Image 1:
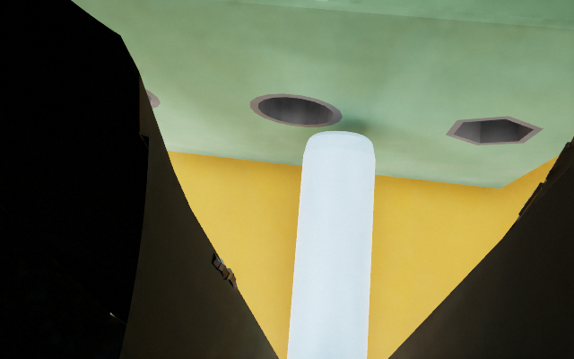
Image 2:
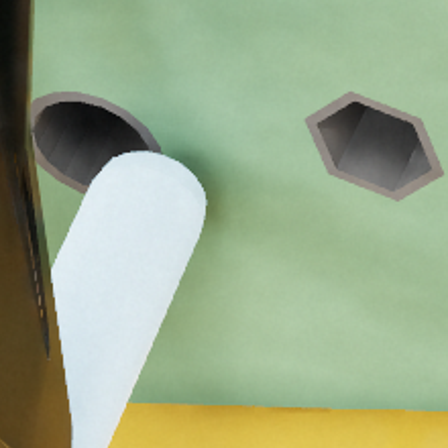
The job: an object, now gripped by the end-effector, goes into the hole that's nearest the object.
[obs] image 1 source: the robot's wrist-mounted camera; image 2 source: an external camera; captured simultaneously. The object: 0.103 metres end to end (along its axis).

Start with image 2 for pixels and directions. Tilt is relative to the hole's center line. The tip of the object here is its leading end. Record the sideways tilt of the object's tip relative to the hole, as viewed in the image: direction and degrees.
Left, 3°

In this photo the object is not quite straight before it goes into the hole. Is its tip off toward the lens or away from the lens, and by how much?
Away from the lens, 2°

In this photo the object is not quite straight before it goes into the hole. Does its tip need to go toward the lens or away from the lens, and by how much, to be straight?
Toward the lens, 2°

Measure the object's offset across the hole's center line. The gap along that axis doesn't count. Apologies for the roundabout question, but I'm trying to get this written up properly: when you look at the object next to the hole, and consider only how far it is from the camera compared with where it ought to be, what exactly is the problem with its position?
It's too close to the camera

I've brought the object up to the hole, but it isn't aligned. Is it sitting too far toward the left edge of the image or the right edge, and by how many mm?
The right edge, 8.4 mm

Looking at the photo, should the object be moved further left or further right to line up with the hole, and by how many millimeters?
Further left, 8.4 mm

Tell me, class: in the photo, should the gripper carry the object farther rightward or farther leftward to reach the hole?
It should carry it farther leftward.
